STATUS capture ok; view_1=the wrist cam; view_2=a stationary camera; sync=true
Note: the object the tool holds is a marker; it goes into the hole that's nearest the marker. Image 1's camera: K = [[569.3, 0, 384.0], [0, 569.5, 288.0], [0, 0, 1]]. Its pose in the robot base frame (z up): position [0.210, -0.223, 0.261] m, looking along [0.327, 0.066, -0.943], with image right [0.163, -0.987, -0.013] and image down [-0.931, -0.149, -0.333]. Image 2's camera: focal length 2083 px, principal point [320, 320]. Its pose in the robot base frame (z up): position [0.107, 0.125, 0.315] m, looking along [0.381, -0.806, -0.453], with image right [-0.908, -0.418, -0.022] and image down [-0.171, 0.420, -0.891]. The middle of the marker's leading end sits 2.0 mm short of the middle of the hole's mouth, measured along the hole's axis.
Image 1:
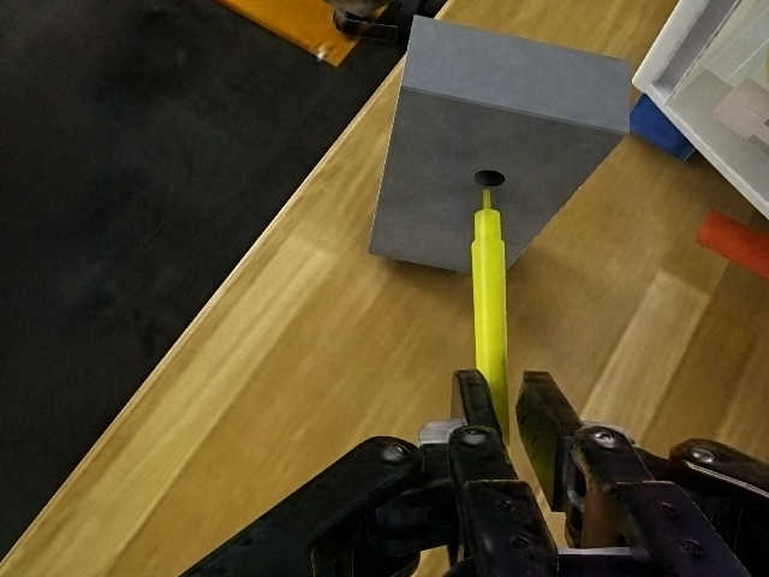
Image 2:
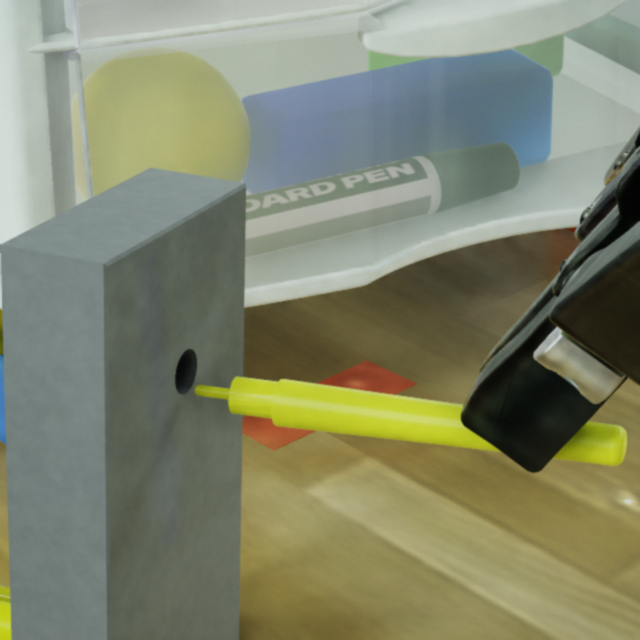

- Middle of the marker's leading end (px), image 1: [486, 189]
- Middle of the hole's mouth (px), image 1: [489, 178]
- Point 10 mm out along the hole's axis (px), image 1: [486, 204]
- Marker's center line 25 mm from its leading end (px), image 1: [488, 256]
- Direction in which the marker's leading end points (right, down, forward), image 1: [0.03, -0.94, 0.34]
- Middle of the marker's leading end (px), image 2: [194, 389]
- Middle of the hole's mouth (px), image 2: [186, 371]
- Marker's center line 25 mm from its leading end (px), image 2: [299, 403]
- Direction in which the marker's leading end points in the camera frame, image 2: [-0.96, -0.11, 0.27]
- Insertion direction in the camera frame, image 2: [-0.91, -0.17, 0.38]
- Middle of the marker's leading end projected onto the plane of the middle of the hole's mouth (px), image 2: [187, 388]
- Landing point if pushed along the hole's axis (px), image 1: [487, 184]
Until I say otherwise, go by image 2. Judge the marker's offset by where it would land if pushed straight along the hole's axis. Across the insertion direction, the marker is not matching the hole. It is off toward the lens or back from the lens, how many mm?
Back from the lens, 2.1 mm.
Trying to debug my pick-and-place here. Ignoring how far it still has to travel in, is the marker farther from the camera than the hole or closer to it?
Farther
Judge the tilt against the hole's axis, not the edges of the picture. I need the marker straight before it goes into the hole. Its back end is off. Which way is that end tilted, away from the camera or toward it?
Away from the camera.
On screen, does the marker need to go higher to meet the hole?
Yes
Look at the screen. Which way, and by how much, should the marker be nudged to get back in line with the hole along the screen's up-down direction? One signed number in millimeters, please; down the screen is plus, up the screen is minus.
-3.6 mm
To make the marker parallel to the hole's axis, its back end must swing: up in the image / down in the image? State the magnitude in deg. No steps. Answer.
4° down
